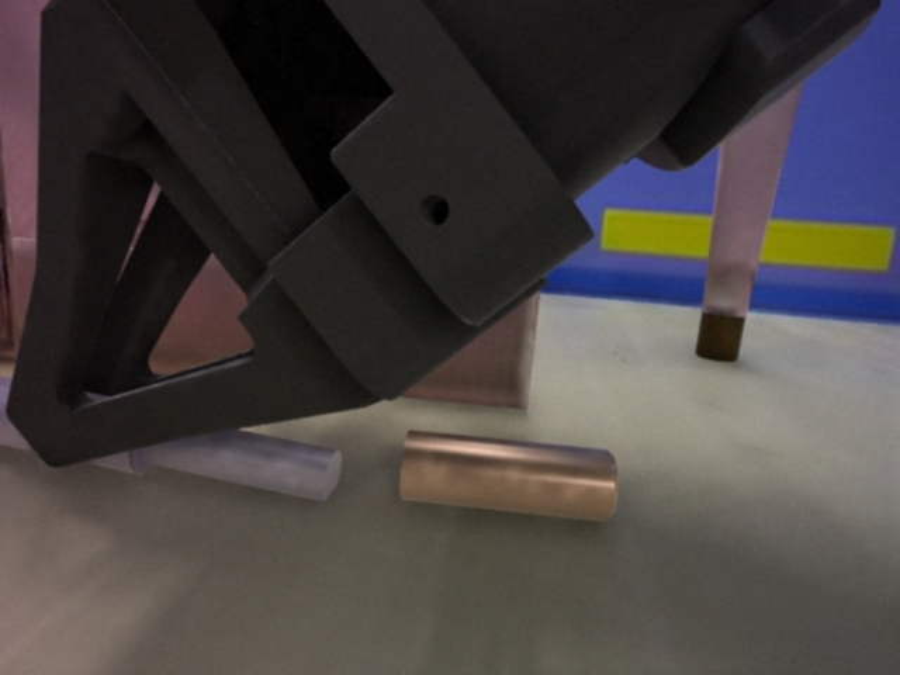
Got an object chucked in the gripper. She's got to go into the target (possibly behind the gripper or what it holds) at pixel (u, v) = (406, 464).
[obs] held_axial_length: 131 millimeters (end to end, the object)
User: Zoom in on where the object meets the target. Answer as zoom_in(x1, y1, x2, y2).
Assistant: zoom_in(110, 300, 420, 610)
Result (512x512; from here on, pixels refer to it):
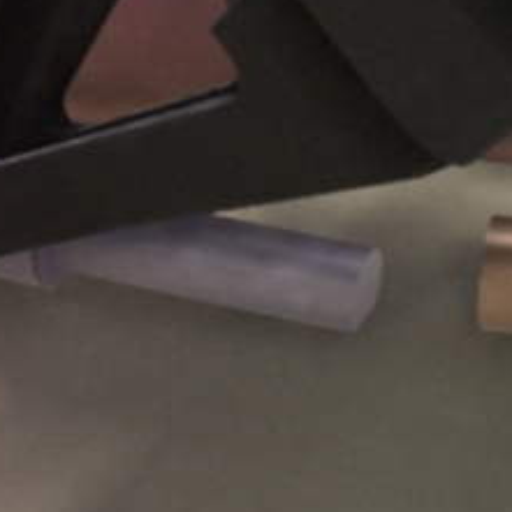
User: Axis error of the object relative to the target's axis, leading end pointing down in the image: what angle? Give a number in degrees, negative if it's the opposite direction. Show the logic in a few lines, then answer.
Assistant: Leading end at (367, 290)
30 mm back along its center line: (130, 241)
If it were straight, that would be at (120, 264)
The difference has a component of 23.6 px up in the image
At about 8.66 px/mm, that's 23.6 / 8.66 = 2.7 mm
Its tail end leans asin(2.7 / 30) = 5° that way, so its leading end points down in the image
Answer: 5
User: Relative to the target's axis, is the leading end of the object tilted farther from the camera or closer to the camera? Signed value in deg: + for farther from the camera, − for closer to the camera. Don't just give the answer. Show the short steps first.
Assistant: Leading end at (367, 290)
30 mm back along its center line: (130, 241)
If it were straight, that would be at (120, 264)
The difference has a component of 4.3 px farther from the camera
At about 4.21 px/mm, that's 4.3 / 4.21 = 1.0 mm
Its tail end leans asin(1.0 / 30) = 2° that way, so its leading end points closer to the camera
Answer: -2
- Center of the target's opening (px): (488, 271)
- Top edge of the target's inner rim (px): (494, 221)
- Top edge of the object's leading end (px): (377, 247)
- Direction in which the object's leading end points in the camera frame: [0.98, 0.17, -0.12]
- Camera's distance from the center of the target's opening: 11.0 cm
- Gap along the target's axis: 13.8 mm
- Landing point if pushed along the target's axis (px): (484, 303)
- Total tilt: 6°
